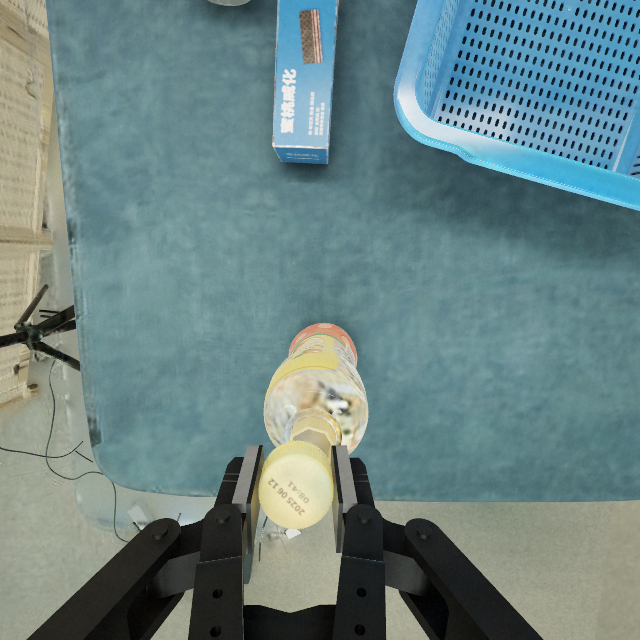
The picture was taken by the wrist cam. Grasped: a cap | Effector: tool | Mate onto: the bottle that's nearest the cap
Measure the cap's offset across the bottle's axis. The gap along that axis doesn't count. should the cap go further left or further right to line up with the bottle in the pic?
further right

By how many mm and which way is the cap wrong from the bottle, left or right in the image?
4.6 mm left

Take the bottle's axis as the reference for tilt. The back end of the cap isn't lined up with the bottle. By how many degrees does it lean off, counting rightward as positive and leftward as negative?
+3°

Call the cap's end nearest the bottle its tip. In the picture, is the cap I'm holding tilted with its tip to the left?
Yes

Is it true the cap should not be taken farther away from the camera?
No

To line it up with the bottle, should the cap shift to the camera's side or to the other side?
the other side

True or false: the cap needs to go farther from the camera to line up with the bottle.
True

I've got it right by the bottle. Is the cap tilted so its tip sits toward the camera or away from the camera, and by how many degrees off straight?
Tip away from the camera, 9°
